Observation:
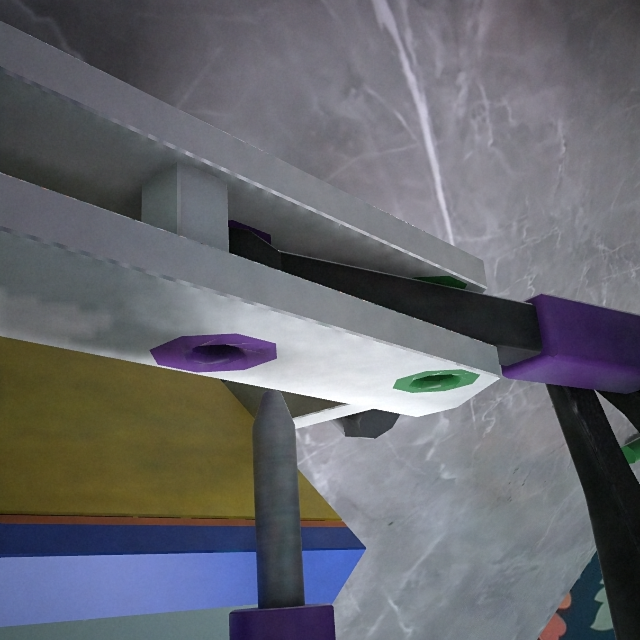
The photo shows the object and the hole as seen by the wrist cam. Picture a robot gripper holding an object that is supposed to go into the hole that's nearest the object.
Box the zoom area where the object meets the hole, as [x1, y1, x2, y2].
[70, 280, 410, 620]
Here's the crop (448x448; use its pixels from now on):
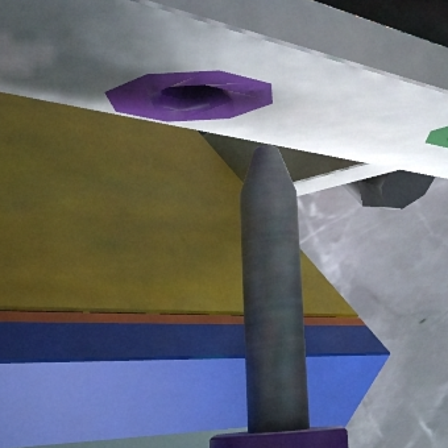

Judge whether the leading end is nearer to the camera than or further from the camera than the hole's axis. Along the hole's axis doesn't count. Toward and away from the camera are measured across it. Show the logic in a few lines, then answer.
Leading end at (266, 147), hole at (191, 97)
Gap along the axis ≈ 5.2 mm
Pushed straight in, it lands at (263, 100)
Its miss has a component of 5.0 px further from the camera
Scale that way ≈ 2.8 px/mm
Offset = 5.0 / 2.8 = 1.8 mm
Final answer: Further

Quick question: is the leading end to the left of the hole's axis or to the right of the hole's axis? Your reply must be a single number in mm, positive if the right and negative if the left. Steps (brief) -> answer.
Leading end at (266, 147), hole at (191, 97)
Gap along the axis ≈ 5.2 mm
Pushed straight in, it lands at (263, 100)
Its miss has a component of 72.3 px to the right
Scale that way ≈ 9.42 px/mm
Offset = 72.3 / 9.42 = 7.7 mm
Final answer: 7.7

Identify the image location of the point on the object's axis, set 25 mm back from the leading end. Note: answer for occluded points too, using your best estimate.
(277, 396)

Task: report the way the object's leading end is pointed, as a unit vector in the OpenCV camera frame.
[-0.06, -0.94, 0.33]

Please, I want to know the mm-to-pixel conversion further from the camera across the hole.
2.9

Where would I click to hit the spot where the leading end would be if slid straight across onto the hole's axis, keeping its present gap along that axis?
(192, 145)

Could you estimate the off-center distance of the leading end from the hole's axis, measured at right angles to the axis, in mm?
7.9 mm
